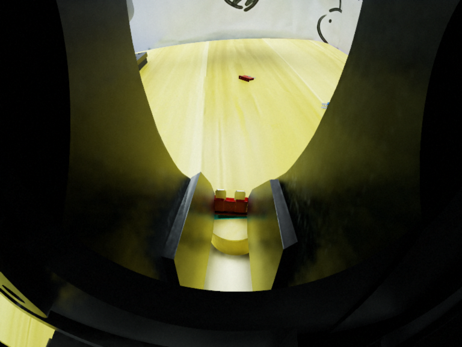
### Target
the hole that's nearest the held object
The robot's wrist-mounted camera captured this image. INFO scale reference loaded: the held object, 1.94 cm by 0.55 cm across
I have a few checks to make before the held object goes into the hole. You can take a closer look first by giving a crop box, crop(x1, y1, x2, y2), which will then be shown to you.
crop(170, 150, 270, 250)
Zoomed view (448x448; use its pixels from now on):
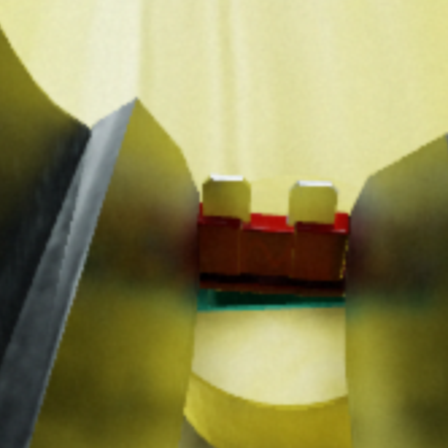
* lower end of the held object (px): (265, 274)
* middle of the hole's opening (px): (292, 280)
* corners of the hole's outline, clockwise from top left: (208, 261), (375, 254), (379, 300), (207, 307)
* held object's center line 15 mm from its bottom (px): (269, 204)
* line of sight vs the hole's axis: 34.4 degrees
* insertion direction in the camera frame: [0.05, 0.70, 0.71]
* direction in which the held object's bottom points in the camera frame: [-0.04, 0.65, 0.76]
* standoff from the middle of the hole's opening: 2 mm
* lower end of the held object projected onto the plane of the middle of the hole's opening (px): (266, 283)
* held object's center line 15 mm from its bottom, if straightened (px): (257, 196)
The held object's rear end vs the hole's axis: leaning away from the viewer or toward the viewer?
toward
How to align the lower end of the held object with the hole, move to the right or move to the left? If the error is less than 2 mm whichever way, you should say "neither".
right
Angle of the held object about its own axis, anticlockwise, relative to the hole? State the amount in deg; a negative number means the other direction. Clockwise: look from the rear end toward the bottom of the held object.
-3.8
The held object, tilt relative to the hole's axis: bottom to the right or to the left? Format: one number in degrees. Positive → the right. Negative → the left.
-4.7
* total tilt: 6.5 degrees
